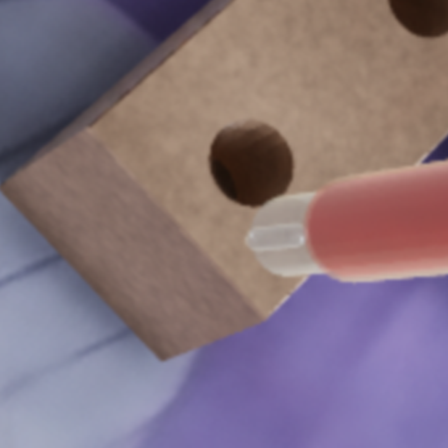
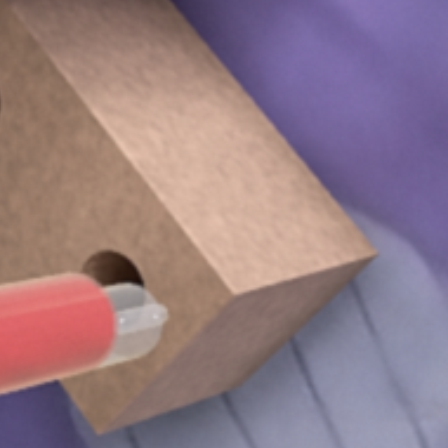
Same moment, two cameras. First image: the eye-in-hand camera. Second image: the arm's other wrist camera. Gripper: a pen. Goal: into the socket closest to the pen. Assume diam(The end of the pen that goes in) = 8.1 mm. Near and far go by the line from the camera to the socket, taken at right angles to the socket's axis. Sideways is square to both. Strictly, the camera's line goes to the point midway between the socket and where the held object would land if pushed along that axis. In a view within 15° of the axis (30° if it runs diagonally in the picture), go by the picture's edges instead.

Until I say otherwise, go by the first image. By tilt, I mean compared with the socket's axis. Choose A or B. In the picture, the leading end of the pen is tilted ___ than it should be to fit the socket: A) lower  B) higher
B
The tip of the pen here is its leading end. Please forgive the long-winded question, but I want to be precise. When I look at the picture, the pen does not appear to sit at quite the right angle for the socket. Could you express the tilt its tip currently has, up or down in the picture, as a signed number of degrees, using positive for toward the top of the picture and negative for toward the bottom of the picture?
+8°
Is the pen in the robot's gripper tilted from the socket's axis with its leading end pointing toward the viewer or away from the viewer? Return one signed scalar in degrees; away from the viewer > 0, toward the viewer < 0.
0
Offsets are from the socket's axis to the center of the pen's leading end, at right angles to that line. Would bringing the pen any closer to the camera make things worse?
Yes
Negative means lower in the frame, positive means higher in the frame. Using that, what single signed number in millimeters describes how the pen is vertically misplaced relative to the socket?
-7 mm
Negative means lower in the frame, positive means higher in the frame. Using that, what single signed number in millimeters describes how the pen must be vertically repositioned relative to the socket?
+7 mm
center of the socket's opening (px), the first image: [251, 163]
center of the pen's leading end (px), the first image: [252, 240]
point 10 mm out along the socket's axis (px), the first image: [290, 142]
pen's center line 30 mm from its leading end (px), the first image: [400, 221]
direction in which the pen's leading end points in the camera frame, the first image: [-0.63, 0.10, 0.77]
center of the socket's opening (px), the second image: [111, 291]
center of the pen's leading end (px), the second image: [162, 313]
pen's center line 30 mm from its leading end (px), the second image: [14, 346]
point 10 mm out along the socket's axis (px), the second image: [56, 305]
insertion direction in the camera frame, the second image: [0.72, -0.17, 0.67]
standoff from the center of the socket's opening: 2 mm
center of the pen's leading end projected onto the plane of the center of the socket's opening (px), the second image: [175, 309]
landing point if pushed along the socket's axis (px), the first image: [242, 244]
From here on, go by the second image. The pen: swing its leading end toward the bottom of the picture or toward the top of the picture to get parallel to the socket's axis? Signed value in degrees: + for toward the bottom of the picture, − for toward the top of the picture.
-2
